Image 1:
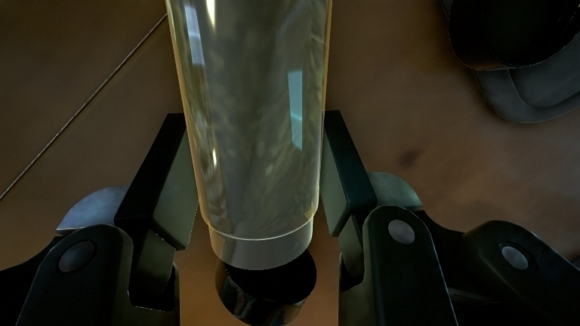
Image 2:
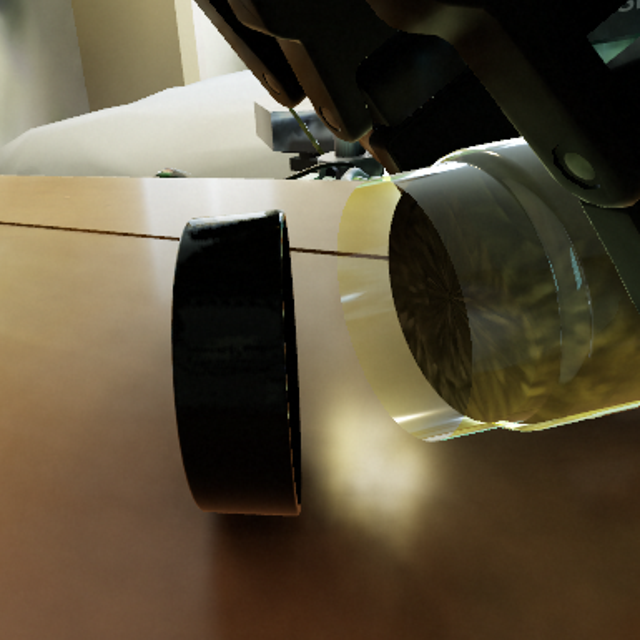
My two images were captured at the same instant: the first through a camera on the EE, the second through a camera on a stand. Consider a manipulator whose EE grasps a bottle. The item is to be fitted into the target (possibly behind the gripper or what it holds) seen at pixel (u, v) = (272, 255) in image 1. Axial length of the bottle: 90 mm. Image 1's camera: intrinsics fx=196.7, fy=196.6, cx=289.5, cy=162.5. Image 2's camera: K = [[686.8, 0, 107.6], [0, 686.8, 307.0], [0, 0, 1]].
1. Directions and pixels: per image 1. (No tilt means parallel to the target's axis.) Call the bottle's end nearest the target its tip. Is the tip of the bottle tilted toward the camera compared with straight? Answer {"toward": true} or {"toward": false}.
{"toward": false}
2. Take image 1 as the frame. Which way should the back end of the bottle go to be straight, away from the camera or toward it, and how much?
Away from the camera, 7 degrees.
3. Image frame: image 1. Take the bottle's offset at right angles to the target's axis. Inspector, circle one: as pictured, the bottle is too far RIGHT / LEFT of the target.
Left
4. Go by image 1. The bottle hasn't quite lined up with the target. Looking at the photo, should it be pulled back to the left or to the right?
It should be pulled back to the right.
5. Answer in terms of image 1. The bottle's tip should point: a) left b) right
a
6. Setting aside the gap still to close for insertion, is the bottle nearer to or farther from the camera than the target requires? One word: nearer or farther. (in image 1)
nearer
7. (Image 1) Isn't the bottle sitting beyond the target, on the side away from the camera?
No
